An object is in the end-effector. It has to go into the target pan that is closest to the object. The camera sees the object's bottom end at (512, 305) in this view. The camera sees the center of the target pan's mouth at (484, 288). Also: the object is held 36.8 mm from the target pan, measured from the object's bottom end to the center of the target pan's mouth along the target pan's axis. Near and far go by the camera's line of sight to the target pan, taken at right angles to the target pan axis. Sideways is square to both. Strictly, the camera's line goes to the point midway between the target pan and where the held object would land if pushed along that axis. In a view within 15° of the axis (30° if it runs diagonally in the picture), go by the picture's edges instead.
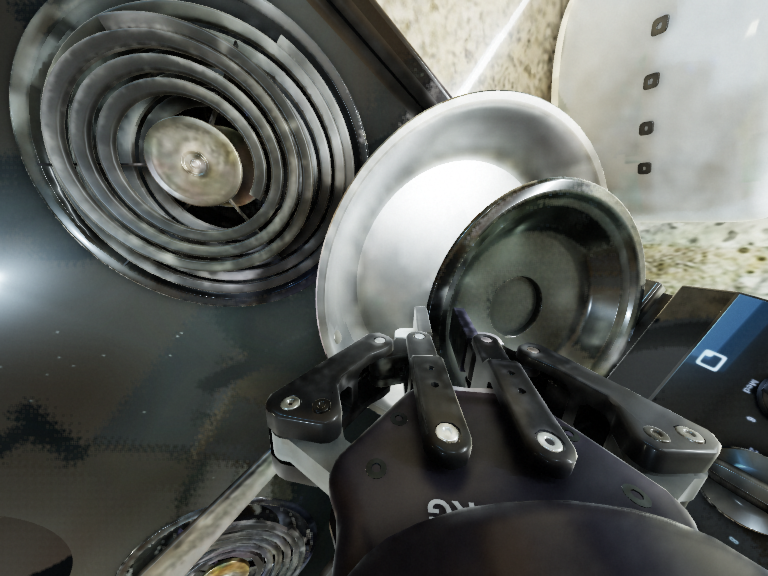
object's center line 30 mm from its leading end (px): (541, 318)
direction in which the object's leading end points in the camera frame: [-0.25, -0.25, 0.93]
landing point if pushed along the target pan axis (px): (482, 290)
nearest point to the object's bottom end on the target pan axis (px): (514, 303)
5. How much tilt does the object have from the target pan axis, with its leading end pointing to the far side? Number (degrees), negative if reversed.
7
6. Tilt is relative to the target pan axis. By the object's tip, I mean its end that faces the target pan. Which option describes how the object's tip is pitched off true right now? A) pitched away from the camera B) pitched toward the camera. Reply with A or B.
A
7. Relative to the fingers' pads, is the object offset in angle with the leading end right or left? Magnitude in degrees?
left, 18°
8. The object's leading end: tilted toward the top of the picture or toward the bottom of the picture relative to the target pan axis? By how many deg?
down, 2°
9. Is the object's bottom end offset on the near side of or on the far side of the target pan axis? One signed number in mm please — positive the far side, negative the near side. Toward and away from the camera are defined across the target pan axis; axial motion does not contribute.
-1.8
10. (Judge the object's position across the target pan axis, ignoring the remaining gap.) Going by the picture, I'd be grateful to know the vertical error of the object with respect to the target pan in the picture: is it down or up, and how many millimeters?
Down, 2.2 mm
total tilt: 8°
